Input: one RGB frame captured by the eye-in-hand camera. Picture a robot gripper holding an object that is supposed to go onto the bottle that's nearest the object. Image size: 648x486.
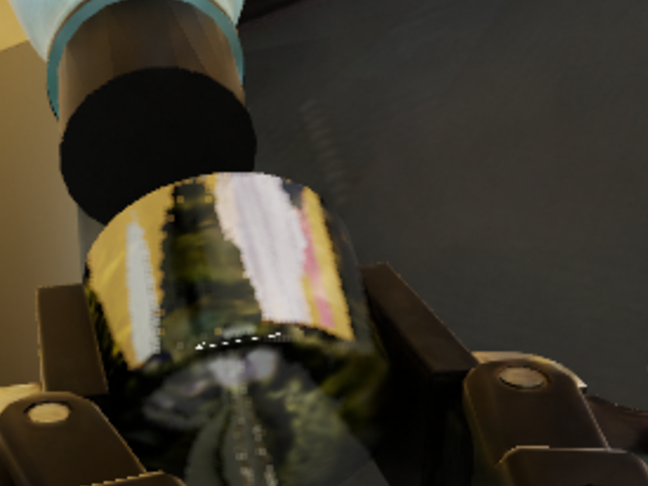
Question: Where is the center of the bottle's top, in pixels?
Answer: (158,156)

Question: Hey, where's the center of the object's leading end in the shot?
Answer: (215,272)

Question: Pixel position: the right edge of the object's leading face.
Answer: (350,247)

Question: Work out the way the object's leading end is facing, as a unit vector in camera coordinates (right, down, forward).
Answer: [-0.04, -0.72, 0.69]

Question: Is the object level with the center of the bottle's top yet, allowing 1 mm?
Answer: no

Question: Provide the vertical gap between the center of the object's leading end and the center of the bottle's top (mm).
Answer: 35.2 mm

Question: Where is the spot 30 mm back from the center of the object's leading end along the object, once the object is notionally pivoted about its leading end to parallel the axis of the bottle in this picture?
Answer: (246,415)

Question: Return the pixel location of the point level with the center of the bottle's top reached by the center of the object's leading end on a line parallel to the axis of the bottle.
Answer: (189,149)

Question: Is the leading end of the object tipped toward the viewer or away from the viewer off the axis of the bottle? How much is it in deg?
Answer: toward, 9°

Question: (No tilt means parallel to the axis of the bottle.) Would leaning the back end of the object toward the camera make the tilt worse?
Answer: No

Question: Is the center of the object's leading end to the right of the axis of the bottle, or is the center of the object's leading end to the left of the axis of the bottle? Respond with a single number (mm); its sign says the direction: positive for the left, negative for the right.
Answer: -5.5

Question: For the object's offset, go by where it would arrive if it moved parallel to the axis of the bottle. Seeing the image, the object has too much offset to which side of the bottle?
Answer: The right

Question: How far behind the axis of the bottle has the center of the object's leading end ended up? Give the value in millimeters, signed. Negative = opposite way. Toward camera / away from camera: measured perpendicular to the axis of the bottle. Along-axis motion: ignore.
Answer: -0.2
